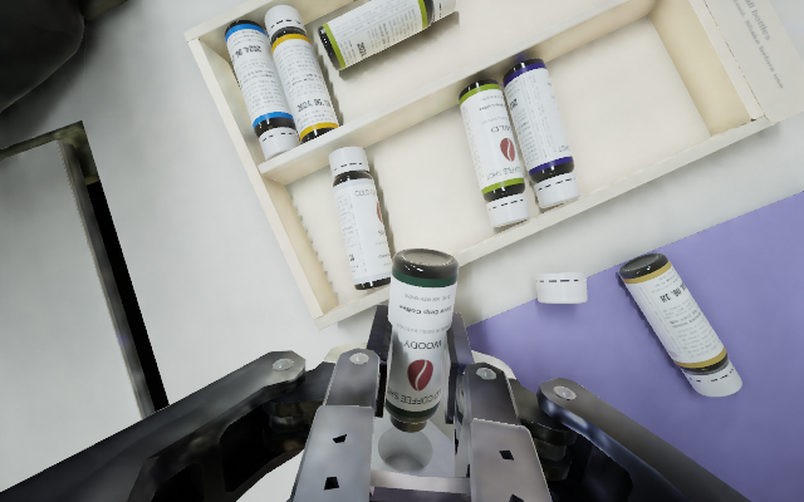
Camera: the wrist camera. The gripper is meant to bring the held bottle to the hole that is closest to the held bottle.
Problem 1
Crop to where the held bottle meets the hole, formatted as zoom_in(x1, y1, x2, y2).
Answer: zoom_in(190, 82, 610, 502)
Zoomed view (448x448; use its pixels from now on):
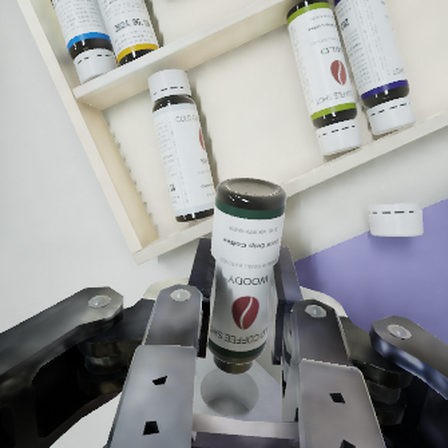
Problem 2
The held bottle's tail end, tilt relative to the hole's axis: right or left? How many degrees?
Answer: 0°
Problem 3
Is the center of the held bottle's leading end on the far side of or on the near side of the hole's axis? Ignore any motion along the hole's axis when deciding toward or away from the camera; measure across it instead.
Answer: near side
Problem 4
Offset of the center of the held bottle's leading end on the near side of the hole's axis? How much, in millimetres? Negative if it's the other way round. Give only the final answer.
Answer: 6.4
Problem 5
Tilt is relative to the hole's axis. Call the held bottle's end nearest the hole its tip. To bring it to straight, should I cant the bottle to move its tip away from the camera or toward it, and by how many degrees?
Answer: Tip toward the camera, 2°
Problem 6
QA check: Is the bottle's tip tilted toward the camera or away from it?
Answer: The tip is tilted 2° away from the camera.
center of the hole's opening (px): (229, 389)
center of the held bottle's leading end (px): (233, 357)
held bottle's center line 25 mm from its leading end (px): (239, 302)
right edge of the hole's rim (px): (258, 394)
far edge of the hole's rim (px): (232, 367)
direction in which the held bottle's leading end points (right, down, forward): [-0.08, 0.95, 0.29]
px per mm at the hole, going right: 2.4
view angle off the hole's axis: 44°
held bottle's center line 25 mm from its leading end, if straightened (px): (239, 300)
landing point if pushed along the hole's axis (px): (228, 402)
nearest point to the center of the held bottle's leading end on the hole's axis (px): (234, 345)
